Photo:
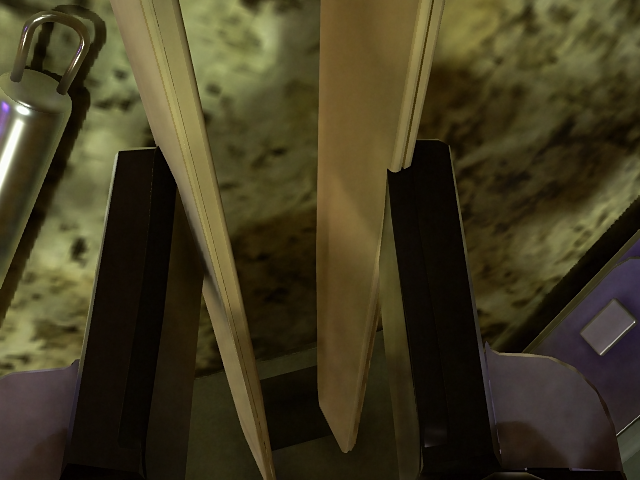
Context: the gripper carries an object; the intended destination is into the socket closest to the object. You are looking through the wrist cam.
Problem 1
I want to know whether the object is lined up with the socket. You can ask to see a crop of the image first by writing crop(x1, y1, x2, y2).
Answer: crop(200, 280, 400, 480)
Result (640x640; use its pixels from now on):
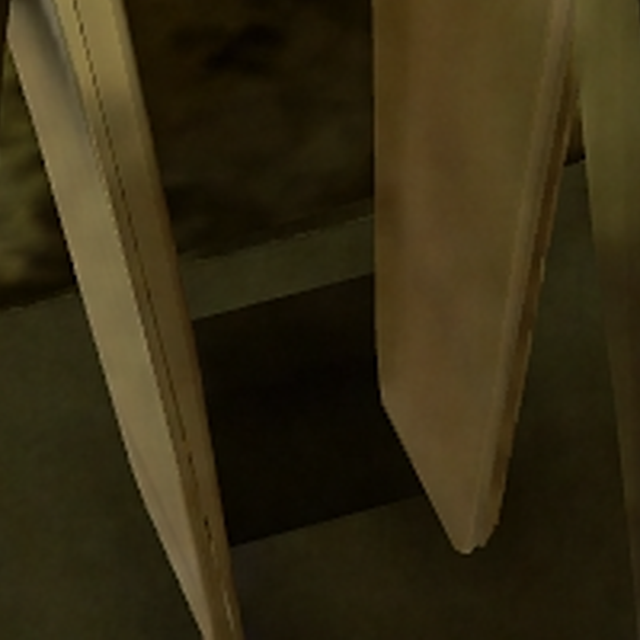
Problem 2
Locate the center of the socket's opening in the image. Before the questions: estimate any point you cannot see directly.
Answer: [303, 407]
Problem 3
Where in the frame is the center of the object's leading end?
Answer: [315, 524]
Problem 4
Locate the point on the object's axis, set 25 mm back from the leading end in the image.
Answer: [309, 445]
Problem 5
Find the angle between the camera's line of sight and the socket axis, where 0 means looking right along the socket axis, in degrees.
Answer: 11.2
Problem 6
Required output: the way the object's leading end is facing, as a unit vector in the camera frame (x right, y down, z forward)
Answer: [-0.01, 0.48, 0.88]
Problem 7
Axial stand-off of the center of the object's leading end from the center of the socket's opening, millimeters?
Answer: Hard to tell from nearly end-on: about 0 to 23 mm. A look from the side would help.
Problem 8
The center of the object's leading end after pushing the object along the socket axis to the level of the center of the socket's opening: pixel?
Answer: [315, 534]
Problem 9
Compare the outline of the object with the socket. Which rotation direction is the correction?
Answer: Clockwise
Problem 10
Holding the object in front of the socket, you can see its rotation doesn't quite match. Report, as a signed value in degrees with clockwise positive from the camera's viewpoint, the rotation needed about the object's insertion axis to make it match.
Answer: +10.8 degrees
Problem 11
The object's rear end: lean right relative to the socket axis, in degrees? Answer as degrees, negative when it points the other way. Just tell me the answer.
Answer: -0.5
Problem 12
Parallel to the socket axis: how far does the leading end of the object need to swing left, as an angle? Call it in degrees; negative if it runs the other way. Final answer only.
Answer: 0.5
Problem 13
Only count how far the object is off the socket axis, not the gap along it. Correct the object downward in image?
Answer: No
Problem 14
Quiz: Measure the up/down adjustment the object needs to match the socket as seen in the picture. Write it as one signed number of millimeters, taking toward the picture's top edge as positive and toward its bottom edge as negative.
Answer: +11.0 mm
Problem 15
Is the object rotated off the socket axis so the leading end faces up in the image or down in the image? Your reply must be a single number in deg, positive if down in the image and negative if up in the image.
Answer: 5.0
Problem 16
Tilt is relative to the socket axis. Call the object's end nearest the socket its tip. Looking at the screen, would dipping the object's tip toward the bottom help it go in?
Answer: No
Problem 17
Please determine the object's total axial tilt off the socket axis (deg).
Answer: 5.0
